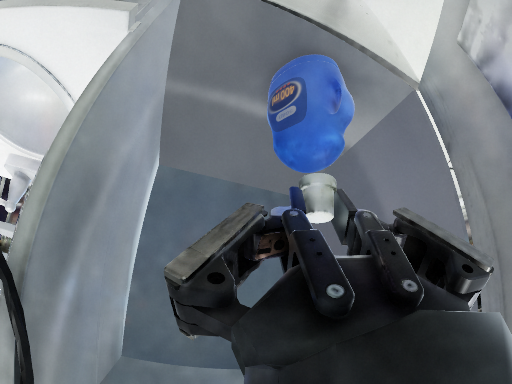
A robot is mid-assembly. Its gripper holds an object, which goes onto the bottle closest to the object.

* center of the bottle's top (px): (313, 167)
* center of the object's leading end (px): (317, 182)
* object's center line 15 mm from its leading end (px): (317, 203)
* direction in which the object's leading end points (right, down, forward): [0.07, -0.89, 0.45]
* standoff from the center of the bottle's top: 14.8 mm
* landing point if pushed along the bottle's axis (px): (315, 163)
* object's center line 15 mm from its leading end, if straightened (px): (318, 203)
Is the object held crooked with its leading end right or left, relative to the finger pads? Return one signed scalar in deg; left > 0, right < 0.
-0.9
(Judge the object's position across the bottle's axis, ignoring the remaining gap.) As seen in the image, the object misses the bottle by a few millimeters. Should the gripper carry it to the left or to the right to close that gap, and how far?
To the left, 1.7 mm
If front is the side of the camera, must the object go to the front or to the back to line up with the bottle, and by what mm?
To the back, 3.8 mm.
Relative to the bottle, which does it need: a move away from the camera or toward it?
away
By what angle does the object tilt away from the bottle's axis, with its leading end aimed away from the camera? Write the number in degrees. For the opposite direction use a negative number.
-0.8
